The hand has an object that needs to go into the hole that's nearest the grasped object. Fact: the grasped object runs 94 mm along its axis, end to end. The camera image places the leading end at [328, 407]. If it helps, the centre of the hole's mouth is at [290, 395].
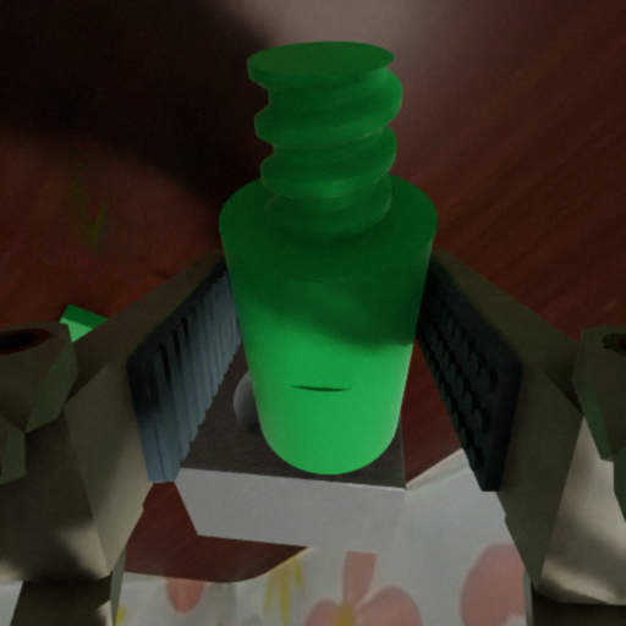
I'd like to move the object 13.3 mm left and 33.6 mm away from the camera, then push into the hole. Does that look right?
No. Swing the object's back end 3° away from the camera, pivoting on its leading end. Then make that move, and slide it straight in.
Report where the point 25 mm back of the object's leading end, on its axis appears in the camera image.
[327, 353]
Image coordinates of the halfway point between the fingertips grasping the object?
[327, 290]
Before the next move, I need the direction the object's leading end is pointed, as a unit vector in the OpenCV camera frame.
[0.03, 0.73, 0.68]
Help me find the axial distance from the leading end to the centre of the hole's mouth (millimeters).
34.8
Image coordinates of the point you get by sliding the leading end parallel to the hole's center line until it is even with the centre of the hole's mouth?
[327, 468]
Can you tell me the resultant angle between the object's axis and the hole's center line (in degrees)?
3
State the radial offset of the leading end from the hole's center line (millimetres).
36.2
